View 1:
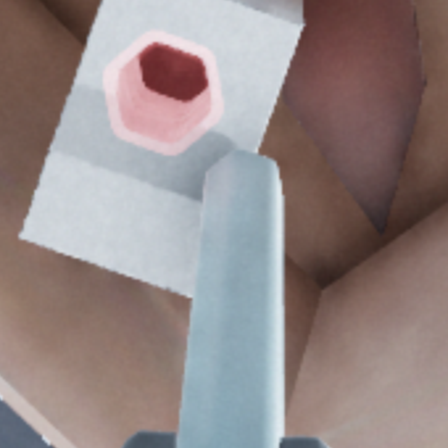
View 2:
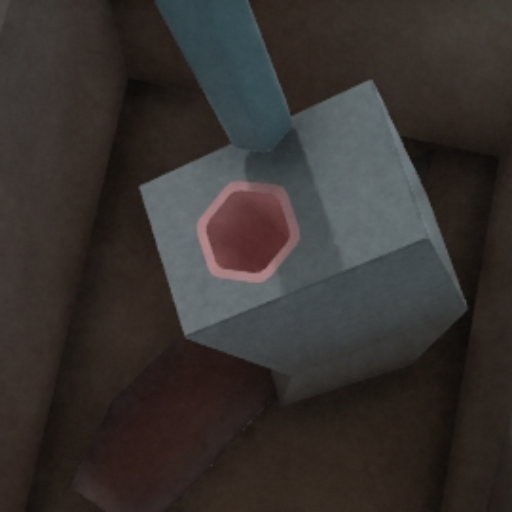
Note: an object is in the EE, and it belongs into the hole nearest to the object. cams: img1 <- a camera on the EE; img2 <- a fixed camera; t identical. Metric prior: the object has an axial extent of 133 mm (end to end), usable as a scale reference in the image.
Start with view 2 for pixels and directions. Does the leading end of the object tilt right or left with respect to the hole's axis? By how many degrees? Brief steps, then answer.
Leading end at [259, 122]
20 mm back along its center line: [215, 26]
If it were straight, that would be at [194, 47]
The difference has a component of 19.8 px right
At about 9.21 px/mm, that's 19.8 / 9.21 = 2.1 mm
Its rear end leans asin(2.1 / 20) = 6° that way, so its leading end points left
Answer: 6 degrees left

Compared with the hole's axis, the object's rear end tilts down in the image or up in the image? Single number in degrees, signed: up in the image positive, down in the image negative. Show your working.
Leading end at [259, 122]
20 mm back along its center line: [215, 26]
If it were straight, that would be at [194, 47]
The difference has a component of 18.1 px up in the image
At about 9.49 px/mm, that's 18.1 / 9.49 = 1.9 mm
Its rear end leans asin(1.9 / 20) = 5° that way, so its leading end points down in the image
Answer: 5

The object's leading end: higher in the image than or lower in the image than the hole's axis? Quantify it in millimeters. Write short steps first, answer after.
Leading end at [259, 122], hole at [247, 231]
Gap along the axis ≈ 2.0 mm
Pushed straight in, it lands at [264, 128]
Its miss has a component of 101.2 px up in the image
Scale that way ≈ 7.76 px/mm
Offset = 101.2 / 7.76 = 13.0 mm
Answer: 13.0 mm higher

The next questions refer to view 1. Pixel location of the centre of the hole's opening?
[163, 93]

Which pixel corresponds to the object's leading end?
[244, 184]

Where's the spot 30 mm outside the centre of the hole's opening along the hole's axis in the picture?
[143, 136]

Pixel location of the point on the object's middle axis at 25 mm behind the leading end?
[239, 266]

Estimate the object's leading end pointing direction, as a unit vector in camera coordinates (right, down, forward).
[-0.03, -0.31, 0.95]

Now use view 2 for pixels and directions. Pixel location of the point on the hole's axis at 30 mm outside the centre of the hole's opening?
[137, 146]

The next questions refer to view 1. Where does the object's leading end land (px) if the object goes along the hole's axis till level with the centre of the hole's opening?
[244, 181]

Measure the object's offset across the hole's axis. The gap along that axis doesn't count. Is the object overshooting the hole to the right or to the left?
right

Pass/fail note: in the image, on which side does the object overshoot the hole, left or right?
Right
